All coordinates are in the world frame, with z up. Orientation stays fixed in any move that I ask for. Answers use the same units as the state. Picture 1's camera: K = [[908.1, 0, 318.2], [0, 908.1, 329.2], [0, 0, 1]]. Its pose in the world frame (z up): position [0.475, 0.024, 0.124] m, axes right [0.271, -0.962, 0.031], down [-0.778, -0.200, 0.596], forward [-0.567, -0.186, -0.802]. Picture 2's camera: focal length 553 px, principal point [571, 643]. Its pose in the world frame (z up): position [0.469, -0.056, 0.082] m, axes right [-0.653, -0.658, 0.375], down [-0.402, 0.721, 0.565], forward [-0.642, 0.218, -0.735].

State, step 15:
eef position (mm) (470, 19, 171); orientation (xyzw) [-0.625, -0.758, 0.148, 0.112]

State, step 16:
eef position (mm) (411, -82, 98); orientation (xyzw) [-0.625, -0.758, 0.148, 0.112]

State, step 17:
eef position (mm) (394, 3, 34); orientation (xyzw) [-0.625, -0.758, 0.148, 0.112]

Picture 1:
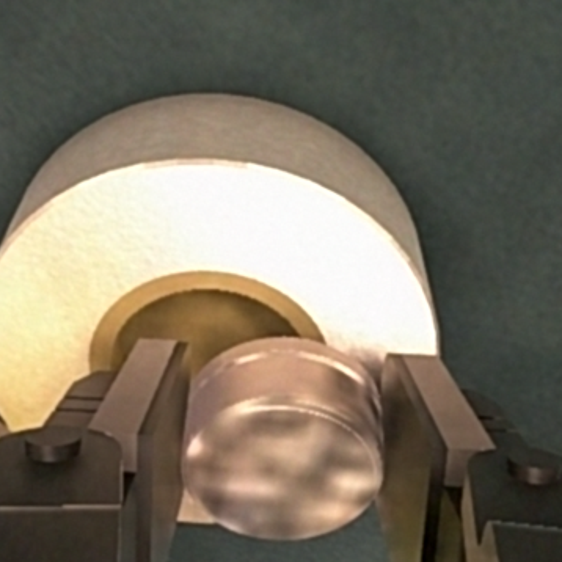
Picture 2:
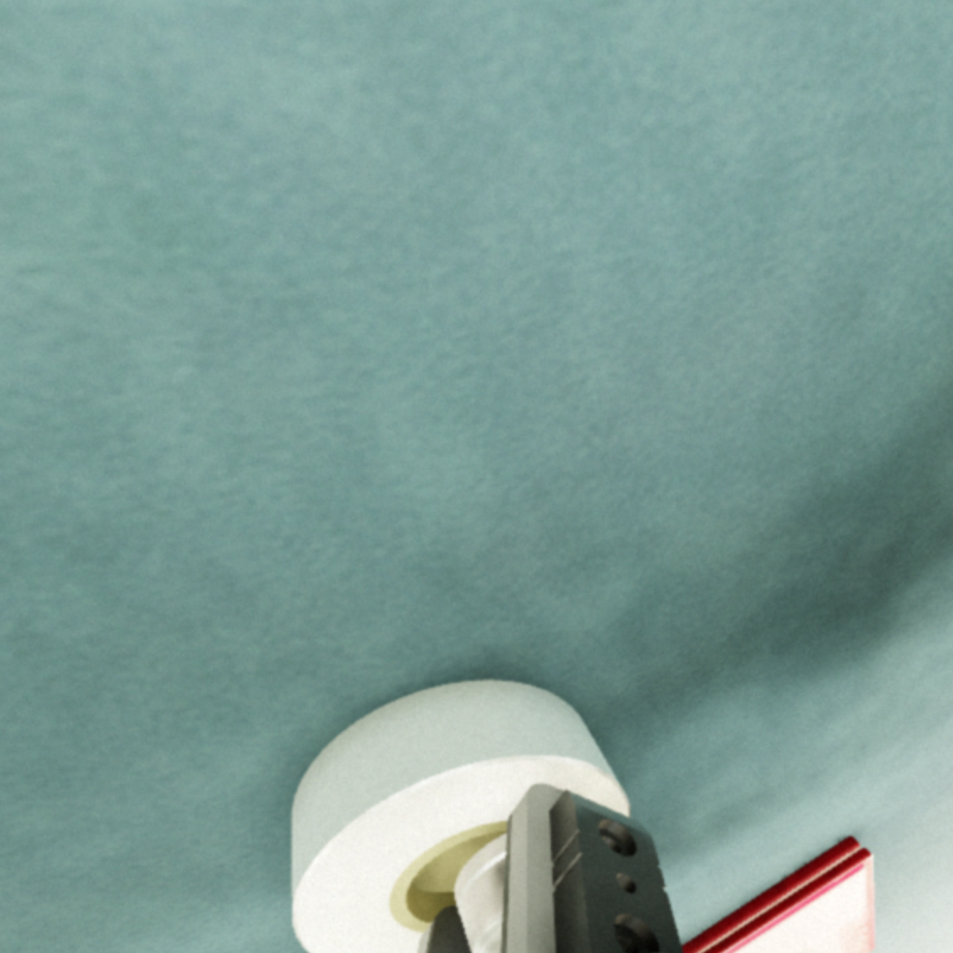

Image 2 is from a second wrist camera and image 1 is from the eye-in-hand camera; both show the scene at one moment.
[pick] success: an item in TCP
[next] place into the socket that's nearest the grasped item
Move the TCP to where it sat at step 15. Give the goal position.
(470, 19, 171)
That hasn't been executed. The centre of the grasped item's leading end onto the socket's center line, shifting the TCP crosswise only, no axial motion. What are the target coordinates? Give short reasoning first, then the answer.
Now at (394, 3, 34)
Move by (1, 11, 0)
x: 394 + 1 = 395
y: 3 + 11 = 14
z: 34 + 0 = 34
=> (395, 14, 34)
